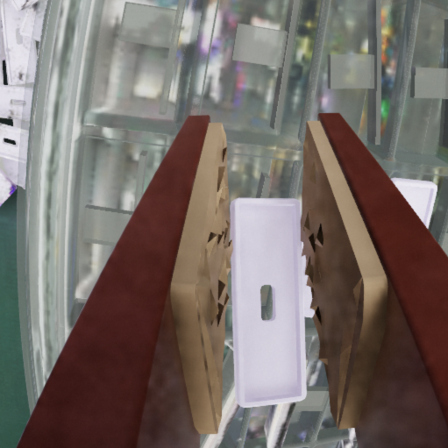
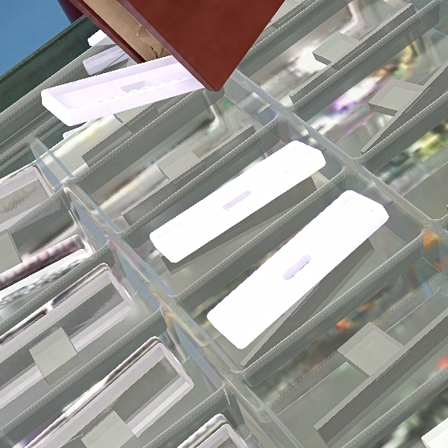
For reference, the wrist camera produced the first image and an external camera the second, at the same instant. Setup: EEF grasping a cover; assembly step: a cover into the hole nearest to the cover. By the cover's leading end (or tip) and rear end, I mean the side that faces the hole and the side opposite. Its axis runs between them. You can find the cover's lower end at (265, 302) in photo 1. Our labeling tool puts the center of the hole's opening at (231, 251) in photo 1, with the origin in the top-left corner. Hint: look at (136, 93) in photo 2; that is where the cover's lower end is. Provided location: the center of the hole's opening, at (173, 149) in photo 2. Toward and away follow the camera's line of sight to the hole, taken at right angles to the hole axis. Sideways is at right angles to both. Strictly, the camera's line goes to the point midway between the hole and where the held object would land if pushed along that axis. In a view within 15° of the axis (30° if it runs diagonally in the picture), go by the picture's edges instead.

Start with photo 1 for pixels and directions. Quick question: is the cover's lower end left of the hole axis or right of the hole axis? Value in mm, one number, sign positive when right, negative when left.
+0.5

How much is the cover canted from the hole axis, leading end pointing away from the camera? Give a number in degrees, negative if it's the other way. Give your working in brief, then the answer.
Leading end at (265, 302)
10 mm back along its center line: (284, 307)
If it were straight, that would be at (285, 333)
The difference has a component of 18.9 px toward the camera
At about 4.93 px/mm, that's 18.9 / 4.93 = 3.8 mm
Its rear end leans asin(3.8 / 10) = 22° that way, so its leading end points away from the camera
So: +22

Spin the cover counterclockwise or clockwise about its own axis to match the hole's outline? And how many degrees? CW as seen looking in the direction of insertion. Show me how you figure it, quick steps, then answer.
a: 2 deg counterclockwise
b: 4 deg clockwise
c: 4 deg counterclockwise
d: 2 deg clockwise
Across its leading end, its midline runs from (262, 200) to (268, 399)
Matched to the hole, that would run from (268, 200) to (262, 400)
So it's rolled about 4° counterclockwise
So: b

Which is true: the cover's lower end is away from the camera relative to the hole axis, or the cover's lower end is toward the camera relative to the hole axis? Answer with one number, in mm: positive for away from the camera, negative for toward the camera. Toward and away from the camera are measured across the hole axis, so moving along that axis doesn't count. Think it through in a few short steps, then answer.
Photo 1: leading end at (265, 302), hole at (231, 251)
Photo 2: leading end at (136, 93), hole at (173, 149)
Let g be the gap along the axis, d the offset away from photo 1's camera, and s the offset to the right in photo 1
s ≈ 0.5 mm
In photo 1 it looks 10.7 mm out along the axis: 0.47 g + 0.88 d = 10.7
In photo 2 it looks 13.3 mm out along the axis: 0.76 g - 0.48 d - 0.44 s = 13.3
Solving: g = 19.0 mm, d = 2.0 mm
So: +2.0
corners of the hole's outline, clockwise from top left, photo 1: (194, 149), (295, 160), (262, 331), (171, 332)
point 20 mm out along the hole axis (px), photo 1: (260, 299)
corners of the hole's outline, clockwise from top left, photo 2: (74, 183), (224, 72), (278, 114), (117, 233)
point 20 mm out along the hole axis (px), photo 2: (135, 82)
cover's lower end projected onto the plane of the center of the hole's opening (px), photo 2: (172, 156)
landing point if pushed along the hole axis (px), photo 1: (237, 257)

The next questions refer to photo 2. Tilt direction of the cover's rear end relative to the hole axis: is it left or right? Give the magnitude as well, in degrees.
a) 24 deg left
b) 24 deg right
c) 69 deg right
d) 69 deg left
b

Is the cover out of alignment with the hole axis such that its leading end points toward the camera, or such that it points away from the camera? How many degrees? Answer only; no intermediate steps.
9 deg toward

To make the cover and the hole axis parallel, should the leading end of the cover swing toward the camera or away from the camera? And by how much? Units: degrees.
9 deg away
